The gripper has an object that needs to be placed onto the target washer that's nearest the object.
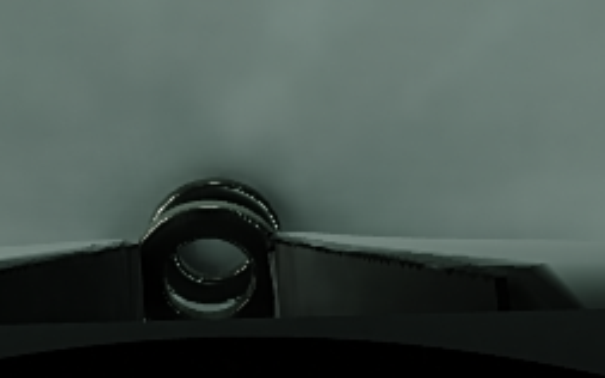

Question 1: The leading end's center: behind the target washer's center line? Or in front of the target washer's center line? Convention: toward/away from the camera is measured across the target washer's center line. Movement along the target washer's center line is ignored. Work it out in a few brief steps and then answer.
Leading end at (208, 272), target washer at (214, 246)
Gap along the axis ≈ 14.3 mm
Pushed straight on, it lands at (202, 224)
Its miss has a component of 23.7 px toward the viewer
Scale that way ≈ 6.37 px/mm
Offset = 23.7 / 6.37 = 3.7 mm
So: In front
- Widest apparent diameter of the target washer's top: 138 px
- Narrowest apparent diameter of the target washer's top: 123 px
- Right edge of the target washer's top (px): (283, 236)
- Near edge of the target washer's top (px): (205, 183)
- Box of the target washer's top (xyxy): [145, 183, 282, 306]
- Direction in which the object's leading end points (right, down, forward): [-0.04, -0.38, 0.92]
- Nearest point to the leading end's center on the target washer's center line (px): (222, 296)
